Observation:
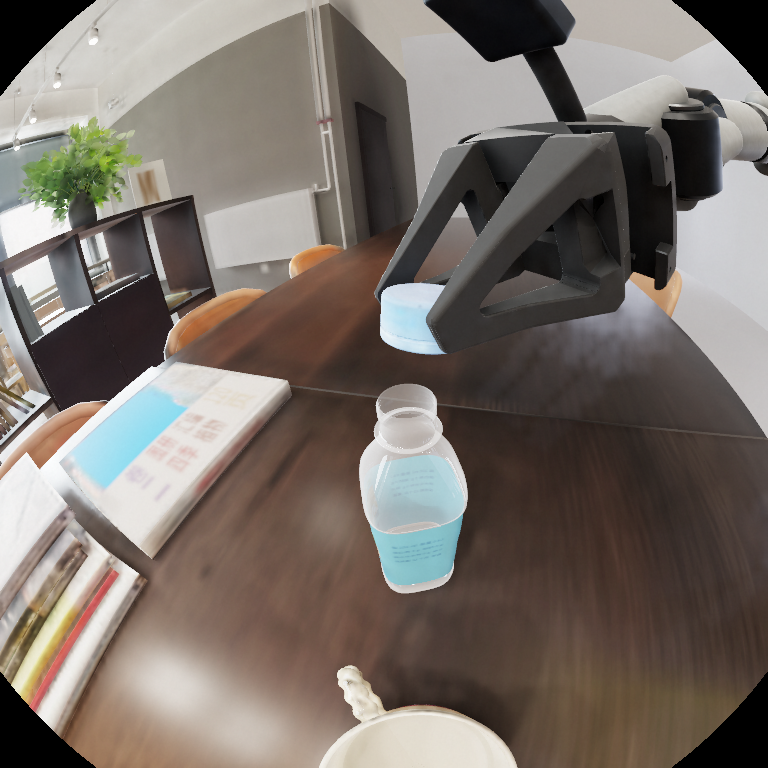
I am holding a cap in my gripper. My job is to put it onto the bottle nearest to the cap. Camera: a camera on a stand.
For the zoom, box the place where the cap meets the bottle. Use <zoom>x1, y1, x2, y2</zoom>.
<zoom>270, 240, 580, 550</zoom>
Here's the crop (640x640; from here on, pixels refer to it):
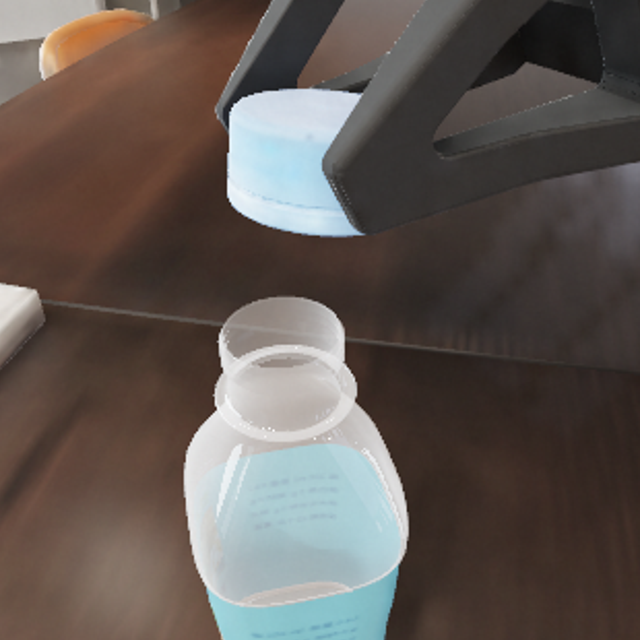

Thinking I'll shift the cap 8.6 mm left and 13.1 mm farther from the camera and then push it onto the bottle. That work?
Not yet. Tilt the cap's top 7° left and 4° closer to the camera, pivoting on its bottom. Then make that move, and push it straight on.

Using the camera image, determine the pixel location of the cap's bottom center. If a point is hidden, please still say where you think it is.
(319, 199)

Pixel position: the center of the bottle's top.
(281, 332)

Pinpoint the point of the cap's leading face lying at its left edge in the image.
(227, 194)

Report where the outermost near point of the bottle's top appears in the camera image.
(281, 373)

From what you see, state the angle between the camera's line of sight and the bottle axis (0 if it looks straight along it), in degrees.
53

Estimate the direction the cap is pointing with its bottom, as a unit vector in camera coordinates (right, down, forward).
[-0.02, 0.87, 0.50]

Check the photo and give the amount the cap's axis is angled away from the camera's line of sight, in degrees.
69

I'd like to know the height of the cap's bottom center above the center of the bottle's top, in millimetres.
36.9

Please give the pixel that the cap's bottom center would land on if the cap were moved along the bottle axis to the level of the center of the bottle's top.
(325, 369)
